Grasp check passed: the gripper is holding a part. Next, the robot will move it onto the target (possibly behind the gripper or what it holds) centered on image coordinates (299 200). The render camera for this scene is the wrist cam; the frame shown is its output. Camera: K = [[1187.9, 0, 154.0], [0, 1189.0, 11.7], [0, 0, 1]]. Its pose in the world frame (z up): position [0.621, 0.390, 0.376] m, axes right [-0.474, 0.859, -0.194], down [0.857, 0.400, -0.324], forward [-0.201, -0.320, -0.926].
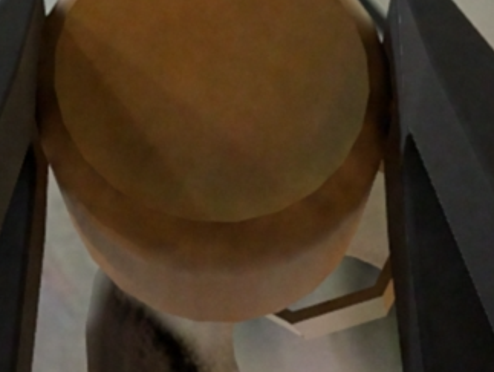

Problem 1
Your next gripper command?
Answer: Tilt the part's back end 11° left and 7° toward the bottom of the picture, pivoting on its leading end. Shift the part 9 mm right and 2 mm toward the bottom of the picture. Then guide it straight on.
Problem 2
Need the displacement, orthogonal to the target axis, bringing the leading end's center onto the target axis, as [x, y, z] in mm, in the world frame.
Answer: [-2.9, 8.4, 0.0]
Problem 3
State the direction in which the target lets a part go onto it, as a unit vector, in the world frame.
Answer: [0.00, 0.00, -1.00]
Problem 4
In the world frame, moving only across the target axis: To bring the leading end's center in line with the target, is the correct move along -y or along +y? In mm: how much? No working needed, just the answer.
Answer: 8 mm +y
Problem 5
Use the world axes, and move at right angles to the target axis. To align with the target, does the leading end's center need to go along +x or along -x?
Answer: -x
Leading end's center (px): (213, 171)
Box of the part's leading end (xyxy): [63, 37, 364, 322]
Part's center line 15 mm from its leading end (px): (220, 123)
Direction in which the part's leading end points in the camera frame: [0.00, 0.44, 0.90]
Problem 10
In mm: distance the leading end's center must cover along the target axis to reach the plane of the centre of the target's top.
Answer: Can't tell exactly when looking along the axis: about 6 to 22 mm. A look from the side would settle it.
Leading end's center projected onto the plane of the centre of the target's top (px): (227, 190)
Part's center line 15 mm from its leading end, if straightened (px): (191, 142)
